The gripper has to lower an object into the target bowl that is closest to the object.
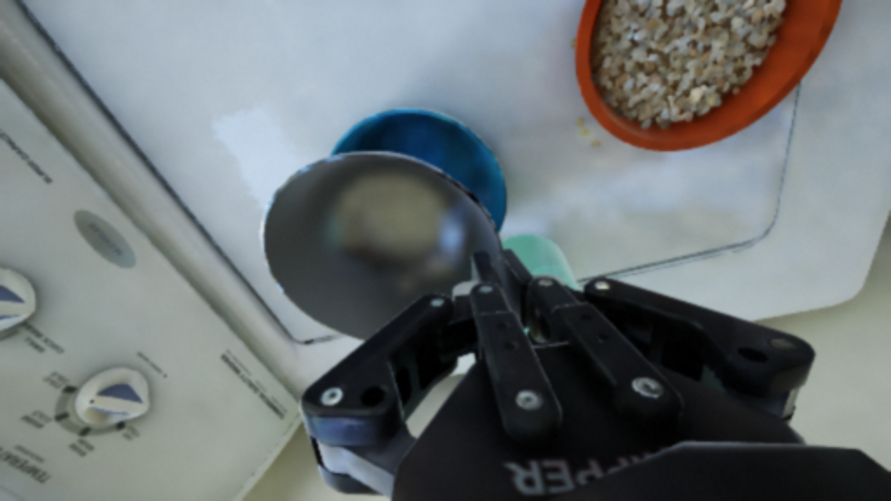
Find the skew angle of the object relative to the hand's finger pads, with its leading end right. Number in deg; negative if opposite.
+6.5

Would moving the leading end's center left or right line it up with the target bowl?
Right

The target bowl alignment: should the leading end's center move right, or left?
Right

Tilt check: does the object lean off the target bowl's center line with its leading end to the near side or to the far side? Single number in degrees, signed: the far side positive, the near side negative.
-0.2

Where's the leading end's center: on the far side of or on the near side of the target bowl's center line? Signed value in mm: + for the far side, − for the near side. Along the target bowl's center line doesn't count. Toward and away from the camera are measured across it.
+13.1

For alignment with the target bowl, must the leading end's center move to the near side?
Yes
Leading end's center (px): (395, 220)
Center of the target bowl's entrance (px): (415, 203)
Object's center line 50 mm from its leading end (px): (381, 269)
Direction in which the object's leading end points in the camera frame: [0.02, -0.55, 0.83]
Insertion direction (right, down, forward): [0.05, -0.54, 0.84]
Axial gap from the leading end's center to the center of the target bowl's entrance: 4.2 mm
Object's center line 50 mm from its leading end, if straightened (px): (378, 267)
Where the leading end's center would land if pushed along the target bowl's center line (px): (396, 217)
